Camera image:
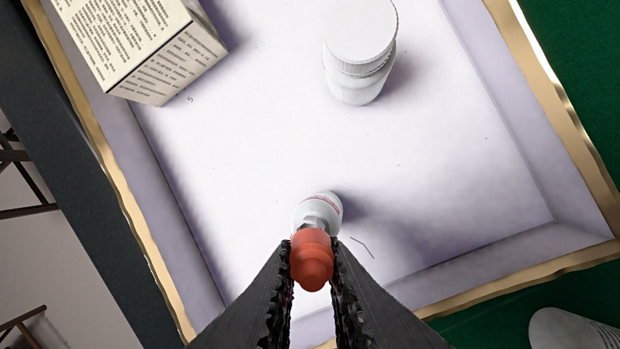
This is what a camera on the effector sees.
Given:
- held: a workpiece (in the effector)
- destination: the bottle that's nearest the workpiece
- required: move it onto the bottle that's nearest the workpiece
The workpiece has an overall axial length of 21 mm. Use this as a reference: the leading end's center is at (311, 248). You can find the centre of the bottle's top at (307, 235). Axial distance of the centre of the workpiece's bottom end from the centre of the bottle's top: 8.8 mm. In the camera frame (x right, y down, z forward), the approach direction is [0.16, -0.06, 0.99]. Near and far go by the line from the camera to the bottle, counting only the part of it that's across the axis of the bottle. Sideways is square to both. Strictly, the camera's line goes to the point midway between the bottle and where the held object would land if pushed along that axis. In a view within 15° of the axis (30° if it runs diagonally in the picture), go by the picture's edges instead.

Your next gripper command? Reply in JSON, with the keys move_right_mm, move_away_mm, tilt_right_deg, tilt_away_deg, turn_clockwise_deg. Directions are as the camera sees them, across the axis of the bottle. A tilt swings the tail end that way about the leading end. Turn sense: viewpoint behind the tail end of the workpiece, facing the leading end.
{"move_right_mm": -3.5, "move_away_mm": -1.0, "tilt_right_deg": -13, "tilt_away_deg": -4, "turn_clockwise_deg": 0}

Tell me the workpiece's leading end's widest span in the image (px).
47

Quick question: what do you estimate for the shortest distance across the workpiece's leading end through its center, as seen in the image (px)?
42

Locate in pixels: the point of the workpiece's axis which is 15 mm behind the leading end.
(311, 271)

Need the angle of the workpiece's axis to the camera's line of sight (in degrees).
30

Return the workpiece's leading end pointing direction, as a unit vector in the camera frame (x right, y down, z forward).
[-0.02, -0.22, 0.98]

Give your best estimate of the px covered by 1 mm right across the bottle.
2.3

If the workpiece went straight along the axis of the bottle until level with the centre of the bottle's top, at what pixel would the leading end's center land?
(314, 241)
